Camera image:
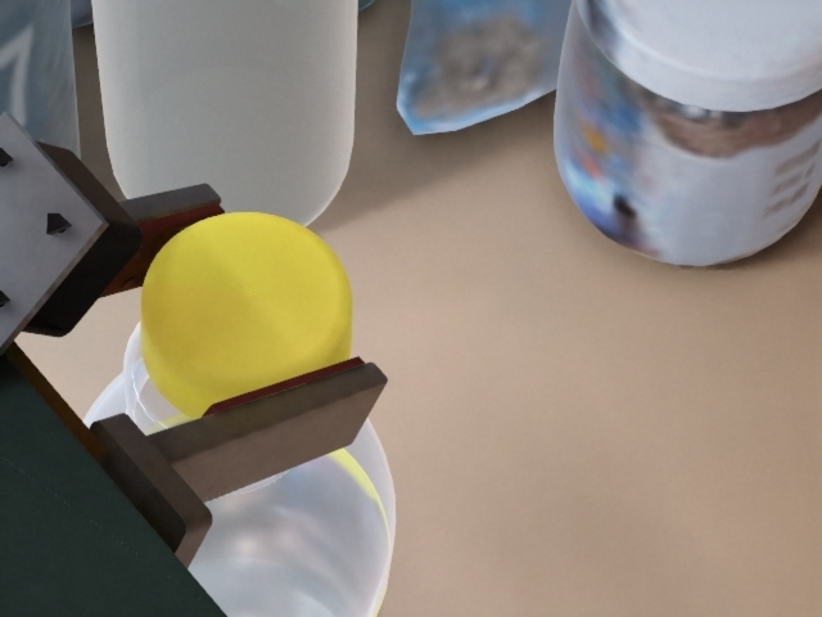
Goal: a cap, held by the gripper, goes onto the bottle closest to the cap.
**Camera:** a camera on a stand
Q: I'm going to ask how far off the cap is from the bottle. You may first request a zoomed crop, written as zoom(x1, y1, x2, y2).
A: zoom(150, 217, 550, 617)
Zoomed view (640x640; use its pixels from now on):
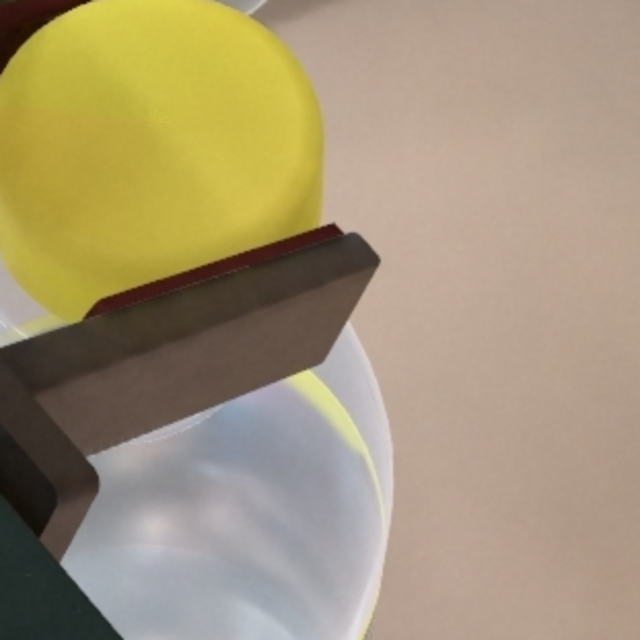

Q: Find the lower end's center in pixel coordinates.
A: [154, 199]

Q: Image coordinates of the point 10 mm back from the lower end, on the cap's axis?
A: [154, 155]

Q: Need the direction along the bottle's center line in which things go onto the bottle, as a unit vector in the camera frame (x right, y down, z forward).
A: [-0.04, 0.51, 0.86]

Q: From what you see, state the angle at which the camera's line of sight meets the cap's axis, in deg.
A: 31

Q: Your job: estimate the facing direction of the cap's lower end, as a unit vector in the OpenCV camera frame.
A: [-0.06, 0.53, 0.85]

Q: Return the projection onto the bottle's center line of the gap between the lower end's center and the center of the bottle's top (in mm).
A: 3.0

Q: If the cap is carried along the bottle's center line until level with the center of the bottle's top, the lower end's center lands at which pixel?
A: [154, 211]

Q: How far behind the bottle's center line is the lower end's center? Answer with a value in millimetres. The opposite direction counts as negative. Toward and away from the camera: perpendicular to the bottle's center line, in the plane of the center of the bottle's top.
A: 3.4

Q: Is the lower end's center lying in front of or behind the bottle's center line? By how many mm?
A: 3.4 mm behind

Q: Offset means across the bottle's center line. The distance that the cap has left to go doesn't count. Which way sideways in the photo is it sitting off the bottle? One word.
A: right
